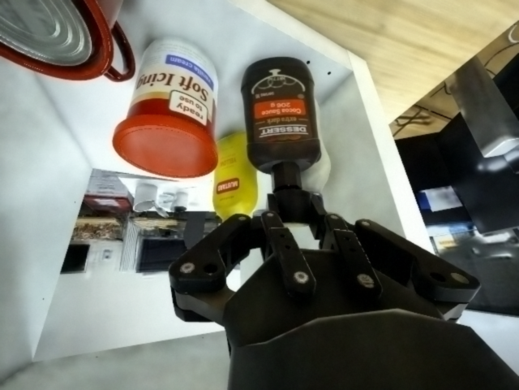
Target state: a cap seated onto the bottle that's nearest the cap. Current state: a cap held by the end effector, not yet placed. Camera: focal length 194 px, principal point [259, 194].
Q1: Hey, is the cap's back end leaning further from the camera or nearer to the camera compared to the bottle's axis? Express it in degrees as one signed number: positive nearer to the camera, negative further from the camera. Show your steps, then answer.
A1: If it were straight, the cap would be seen about 69° from end-on
It's seen about 73° from end-on
Its back end leans 73 - 69 = 4° further from the camera, so its leading end points nearer to the camera
Final answer: -4
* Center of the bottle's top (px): [287, 190]
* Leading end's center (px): [292, 194]
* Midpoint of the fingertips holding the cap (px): [290, 204]
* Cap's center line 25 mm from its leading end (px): [292, 223]
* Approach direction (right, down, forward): [-0.04, -0.93, 0.37]
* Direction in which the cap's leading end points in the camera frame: [0.04, -0.96, 0.29]
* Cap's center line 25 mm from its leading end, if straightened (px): [295, 223]
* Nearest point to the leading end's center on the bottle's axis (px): [287, 195]
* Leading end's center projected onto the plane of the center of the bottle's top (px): [291, 189]
